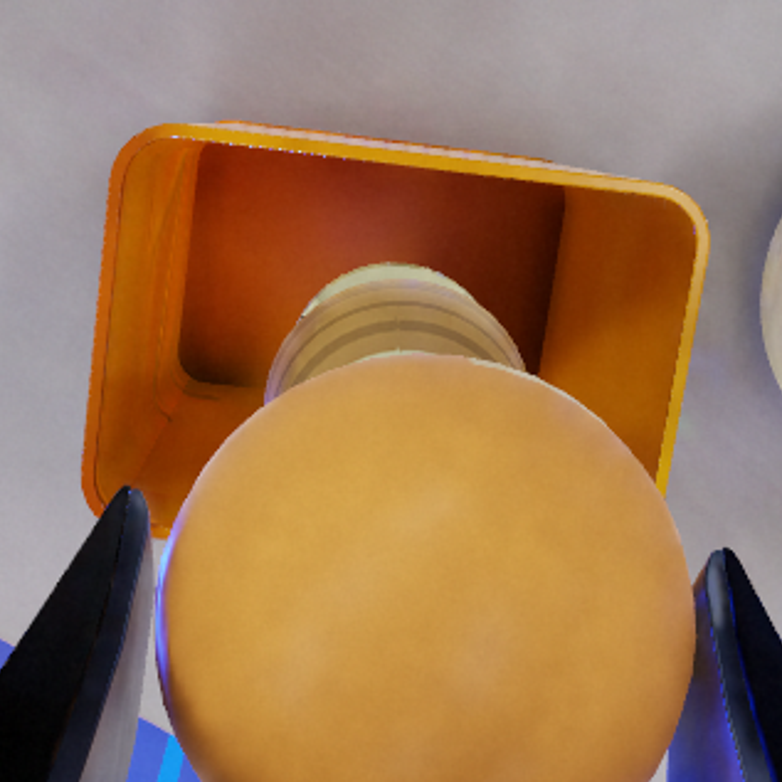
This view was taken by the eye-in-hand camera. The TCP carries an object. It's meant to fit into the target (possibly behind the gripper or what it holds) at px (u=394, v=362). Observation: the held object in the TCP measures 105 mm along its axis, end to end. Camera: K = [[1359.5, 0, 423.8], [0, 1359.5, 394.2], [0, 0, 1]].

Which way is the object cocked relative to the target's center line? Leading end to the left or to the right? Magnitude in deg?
right, 1 degree

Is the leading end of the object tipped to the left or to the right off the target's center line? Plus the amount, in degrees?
right, 1 degree

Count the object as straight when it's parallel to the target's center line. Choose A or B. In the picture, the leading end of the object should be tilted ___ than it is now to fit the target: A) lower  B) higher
A

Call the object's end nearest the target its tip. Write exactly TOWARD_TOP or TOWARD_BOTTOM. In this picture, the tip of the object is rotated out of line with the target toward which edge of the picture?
TOWARD_TOP

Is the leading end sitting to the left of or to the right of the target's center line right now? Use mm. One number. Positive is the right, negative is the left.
0

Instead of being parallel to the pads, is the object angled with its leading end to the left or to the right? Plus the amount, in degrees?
left, 1 degree
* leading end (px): (392, 366)
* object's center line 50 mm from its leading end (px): (408, 486)
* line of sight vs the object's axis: 15 degrees
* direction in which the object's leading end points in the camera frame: [-0.05, -0.28, 0.96]

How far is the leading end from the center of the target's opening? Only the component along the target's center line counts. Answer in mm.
Unclear when looking along the axis: roughly 0 to 5 mm. A side view would settle it.
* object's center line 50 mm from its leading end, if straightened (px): (413, 449)
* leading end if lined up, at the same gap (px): (394, 364)
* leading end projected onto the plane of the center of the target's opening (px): (392, 364)
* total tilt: 5 degrees
